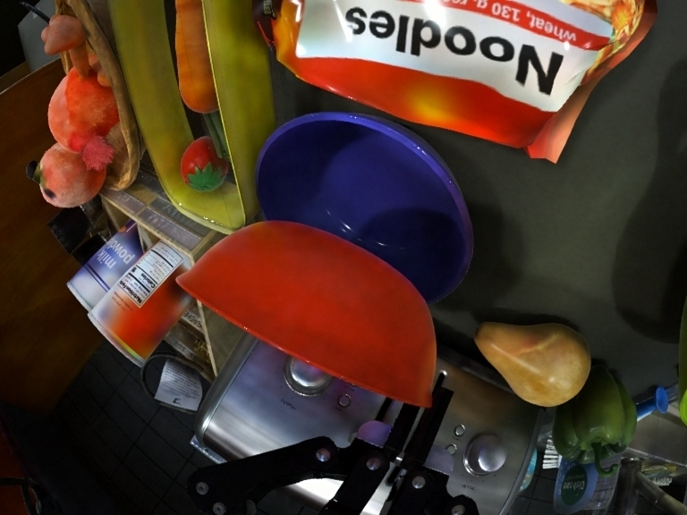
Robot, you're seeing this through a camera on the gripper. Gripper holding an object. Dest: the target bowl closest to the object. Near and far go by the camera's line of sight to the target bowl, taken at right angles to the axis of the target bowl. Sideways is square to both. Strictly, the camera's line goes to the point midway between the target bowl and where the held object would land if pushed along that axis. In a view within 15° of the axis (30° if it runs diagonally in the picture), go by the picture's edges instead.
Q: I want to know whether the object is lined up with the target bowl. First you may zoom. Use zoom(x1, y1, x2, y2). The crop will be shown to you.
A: zoom(120, 40, 540, 460)
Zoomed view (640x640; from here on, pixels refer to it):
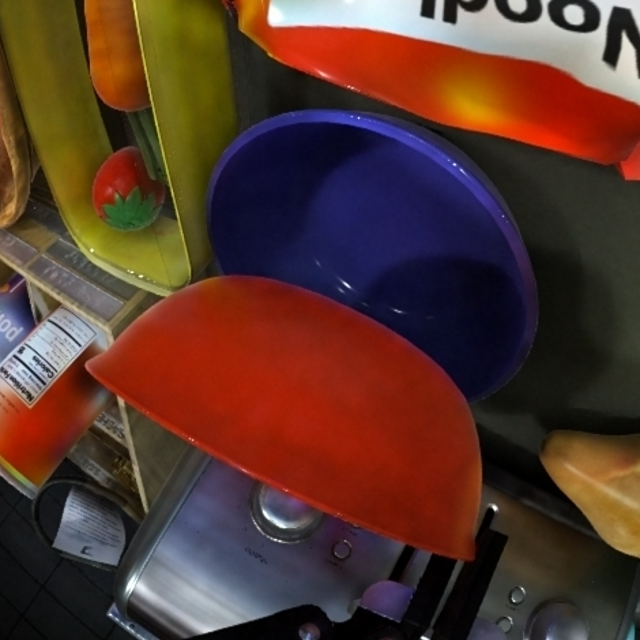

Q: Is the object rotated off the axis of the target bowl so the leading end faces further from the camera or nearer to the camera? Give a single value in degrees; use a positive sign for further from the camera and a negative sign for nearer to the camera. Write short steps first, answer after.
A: If it were straight, the object would be seen about 56° from end-on
It's seen about 75° from end-on
Its back end leans 75 - 56 = 19° further from the camera, so its leading end points nearer to the camera
Answer: -19

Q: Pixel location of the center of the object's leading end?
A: (337, 346)

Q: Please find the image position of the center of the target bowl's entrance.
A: (349, 290)

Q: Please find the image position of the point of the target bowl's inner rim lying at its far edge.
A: (301, 364)

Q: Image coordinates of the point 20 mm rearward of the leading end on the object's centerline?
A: (312, 396)

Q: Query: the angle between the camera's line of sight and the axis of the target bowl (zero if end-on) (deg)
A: 50

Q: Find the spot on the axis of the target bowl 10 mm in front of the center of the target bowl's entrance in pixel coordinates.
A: (337, 307)

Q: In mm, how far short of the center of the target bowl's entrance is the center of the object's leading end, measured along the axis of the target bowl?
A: 23.3 mm

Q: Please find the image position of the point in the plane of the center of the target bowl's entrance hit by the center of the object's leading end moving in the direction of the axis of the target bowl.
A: (366, 303)
